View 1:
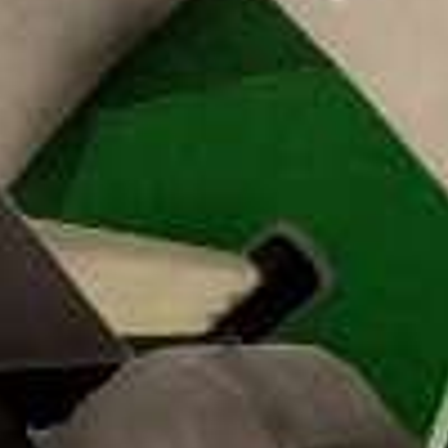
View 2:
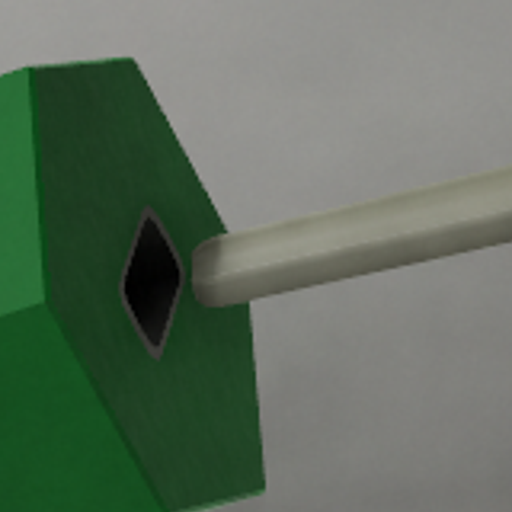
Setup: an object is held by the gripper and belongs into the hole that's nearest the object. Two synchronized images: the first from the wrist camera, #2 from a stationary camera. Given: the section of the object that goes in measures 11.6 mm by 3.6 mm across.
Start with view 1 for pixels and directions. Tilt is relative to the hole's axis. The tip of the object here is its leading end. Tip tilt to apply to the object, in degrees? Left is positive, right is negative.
+15°
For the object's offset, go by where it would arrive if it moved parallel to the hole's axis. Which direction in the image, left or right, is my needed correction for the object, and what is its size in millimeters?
Right, 1.5 mm
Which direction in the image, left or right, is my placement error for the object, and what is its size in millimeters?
Left, 1.5 mm
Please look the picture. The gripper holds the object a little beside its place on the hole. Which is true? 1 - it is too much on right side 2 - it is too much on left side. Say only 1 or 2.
2
